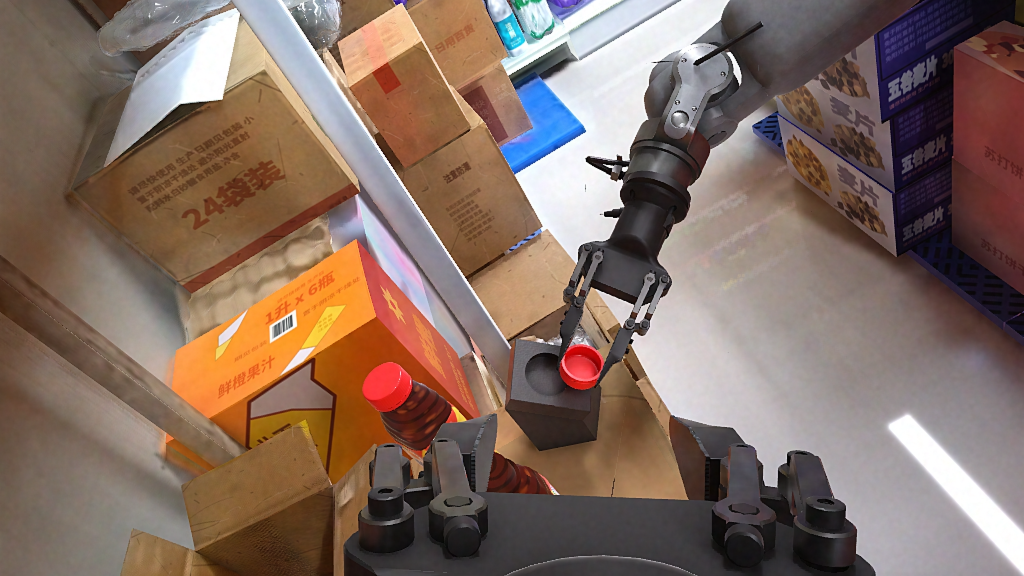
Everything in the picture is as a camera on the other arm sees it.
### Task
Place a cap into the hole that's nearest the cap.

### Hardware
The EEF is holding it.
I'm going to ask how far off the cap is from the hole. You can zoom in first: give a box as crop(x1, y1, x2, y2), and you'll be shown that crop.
crop(490, 280, 660, 450)
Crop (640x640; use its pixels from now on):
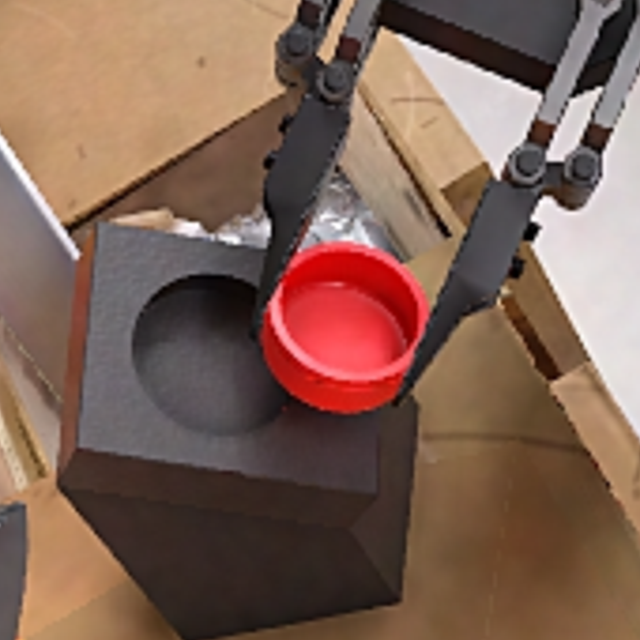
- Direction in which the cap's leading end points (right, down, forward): [-0.09, 0.60, 0.80]
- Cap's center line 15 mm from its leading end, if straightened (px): [354, 324]
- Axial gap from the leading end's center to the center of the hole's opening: 18.5 mm
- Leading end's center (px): [337, 346]
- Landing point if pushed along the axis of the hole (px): [317, 373]

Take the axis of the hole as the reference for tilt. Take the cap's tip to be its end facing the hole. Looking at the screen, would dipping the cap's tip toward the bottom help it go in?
No

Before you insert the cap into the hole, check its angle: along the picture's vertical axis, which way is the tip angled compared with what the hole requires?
Down
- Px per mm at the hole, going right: 3.8
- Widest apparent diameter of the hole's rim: 175 px
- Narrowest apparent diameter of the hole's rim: 156 px
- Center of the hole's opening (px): [216, 353]
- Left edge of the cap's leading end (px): [261, 344]

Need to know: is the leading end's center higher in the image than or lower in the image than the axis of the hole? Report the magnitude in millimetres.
Lower, 3.4 mm

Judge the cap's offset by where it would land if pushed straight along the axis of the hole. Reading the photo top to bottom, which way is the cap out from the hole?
Toward the bottom
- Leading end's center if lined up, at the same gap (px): [233, 326]
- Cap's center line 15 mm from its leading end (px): [347, 315]
